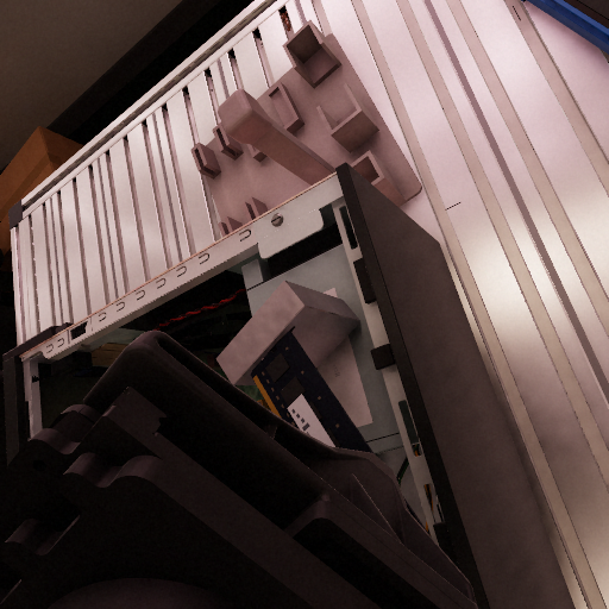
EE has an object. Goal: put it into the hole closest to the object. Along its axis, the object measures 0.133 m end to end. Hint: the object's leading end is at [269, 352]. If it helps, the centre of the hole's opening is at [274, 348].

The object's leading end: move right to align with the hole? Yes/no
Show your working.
Leading end at [269, 352], hole at [274, 348]
Gap along the axis ≈ 1.4 mm
Pushed straight in, it lands at [268, 350]
Its miss has a component of 5.6 px left
Scale that way ≈ 2.1 px/mm
Offset = 5.6 / 2.1 = 2.7 mm
=> yes
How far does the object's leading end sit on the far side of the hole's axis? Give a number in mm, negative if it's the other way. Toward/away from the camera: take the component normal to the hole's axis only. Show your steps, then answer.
Leading end at [269, 352], hole at [274, 348]
Gap along the axis ≈ 1.4 mm
Pushed straight in, it lands at [268, 350]
Its miss has a component of 2.2 px toward the camera
Scale that way ≈ 0.93 px/mm
Offset = 2.2 / 0.93 = 2.4 mm
=> -2.4
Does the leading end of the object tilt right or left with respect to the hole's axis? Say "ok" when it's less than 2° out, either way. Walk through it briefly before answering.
Leading end at [269, 352]
50 mm back along its center line: [324, 439]
If it were straight, that would be at [330, 438]
The difference has a component of 5.5 px left
At about 2.37 px/mm, that's 5.5 / 2.37 = 2.3 mm
Its tail end leans asin(2.3 / 50) = 3° that way, so its leading end points right
=> right
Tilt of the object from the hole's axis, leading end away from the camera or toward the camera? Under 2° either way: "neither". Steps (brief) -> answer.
If it were straight, the object would be seen about 64° from end-on
It's seen about 60° from end-on
Its tail end leans 64 - 60 = 4° toward the camera, so its leading end points away from the camera
=> away
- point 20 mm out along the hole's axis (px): [296, 380]
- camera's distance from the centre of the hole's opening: 23.7 cm
